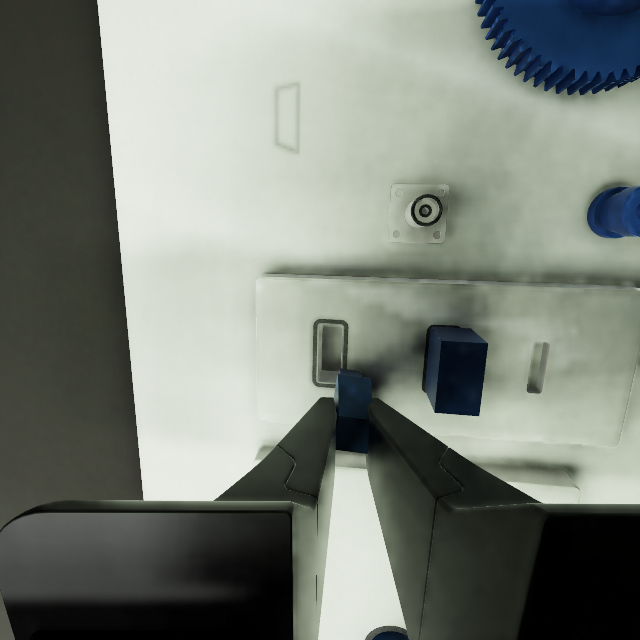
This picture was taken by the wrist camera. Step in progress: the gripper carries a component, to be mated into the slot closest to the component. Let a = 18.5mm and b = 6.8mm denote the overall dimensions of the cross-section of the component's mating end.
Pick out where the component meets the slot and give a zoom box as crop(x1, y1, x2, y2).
crop(190, 270, 400, 480)
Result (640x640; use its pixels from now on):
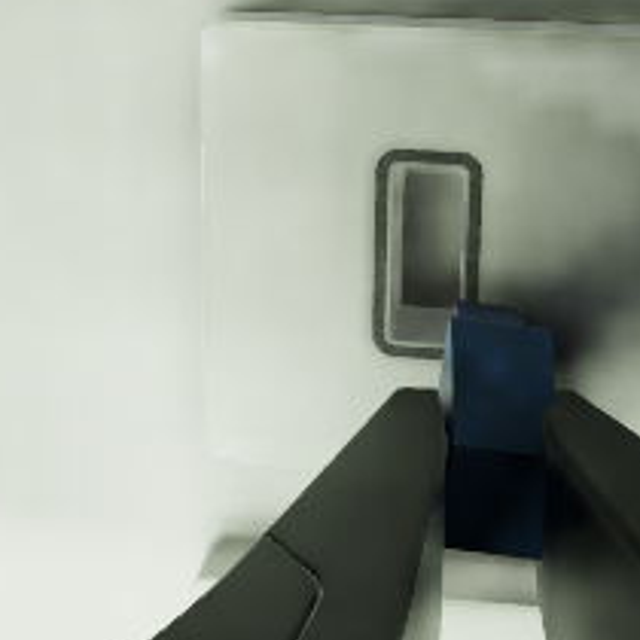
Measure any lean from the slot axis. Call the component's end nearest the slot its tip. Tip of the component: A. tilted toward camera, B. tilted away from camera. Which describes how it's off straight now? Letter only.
B
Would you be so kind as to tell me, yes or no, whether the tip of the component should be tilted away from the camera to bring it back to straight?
No
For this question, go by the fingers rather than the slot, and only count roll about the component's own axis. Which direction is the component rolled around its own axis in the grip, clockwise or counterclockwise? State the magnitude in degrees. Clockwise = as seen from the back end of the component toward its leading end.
Clockwise, 7°
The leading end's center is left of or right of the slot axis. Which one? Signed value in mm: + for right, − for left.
7.3
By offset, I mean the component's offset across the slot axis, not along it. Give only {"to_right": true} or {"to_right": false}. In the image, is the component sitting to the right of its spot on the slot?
{"to_right": true}
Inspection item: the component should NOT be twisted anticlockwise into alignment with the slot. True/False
False
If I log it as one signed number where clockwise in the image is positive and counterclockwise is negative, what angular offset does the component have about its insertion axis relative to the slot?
7°
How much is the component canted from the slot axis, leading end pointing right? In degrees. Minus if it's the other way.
-7
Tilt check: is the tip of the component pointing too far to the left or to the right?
left
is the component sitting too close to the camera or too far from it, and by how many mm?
too far from the camera, 12.9 mm
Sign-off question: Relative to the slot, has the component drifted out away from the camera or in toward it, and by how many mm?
Out away from the camera, 12.9 mm
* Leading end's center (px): (474, 383)
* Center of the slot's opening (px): (426, 257)
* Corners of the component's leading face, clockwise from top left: (456, 299), (519, 307), (492, 466), (430, 458)
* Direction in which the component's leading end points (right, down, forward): [-0.01, -0.20, 0.98]
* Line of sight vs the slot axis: 18°
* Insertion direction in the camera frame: [0.11, -0.22, 0.97]
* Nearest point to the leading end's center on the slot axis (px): (425, 259)
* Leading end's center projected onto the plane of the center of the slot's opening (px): (474, 380)
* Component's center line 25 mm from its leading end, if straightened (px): (462, 504)
